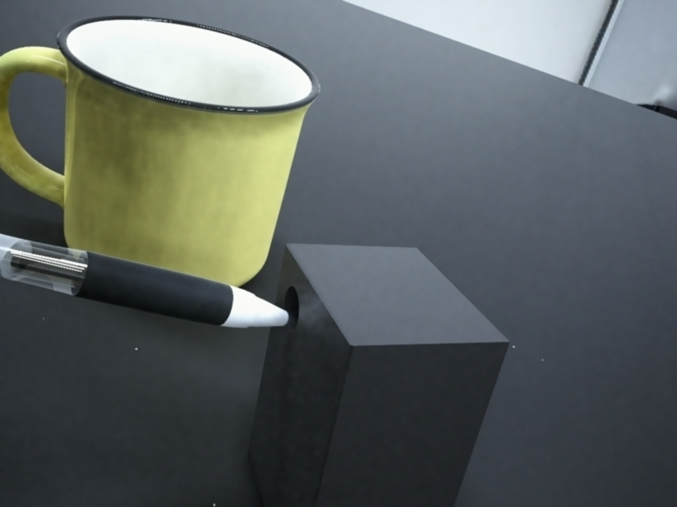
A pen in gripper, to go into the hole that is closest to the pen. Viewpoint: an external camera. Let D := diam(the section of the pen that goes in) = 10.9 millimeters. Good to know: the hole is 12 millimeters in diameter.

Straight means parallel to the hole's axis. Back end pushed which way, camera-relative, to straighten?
Away from the camera.

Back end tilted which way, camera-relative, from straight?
Toward the camera.

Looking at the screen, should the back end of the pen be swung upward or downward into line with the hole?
downward

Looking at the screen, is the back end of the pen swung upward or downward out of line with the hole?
upward

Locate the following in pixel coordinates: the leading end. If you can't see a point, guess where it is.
[284, 318]

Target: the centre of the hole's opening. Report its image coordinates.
[291, 308]

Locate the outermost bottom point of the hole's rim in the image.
[291, 331]

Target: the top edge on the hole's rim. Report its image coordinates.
[291, 285]

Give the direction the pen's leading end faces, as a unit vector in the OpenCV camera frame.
[0.80, 0.24, 0.56]

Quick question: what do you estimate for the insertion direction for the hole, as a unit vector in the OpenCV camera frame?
[0.92, 0.03, 0.39]

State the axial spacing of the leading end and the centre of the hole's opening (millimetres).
1.5 mm

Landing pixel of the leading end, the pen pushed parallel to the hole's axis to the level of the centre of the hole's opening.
[290, 318]

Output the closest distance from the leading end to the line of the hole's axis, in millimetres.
2.7 mm
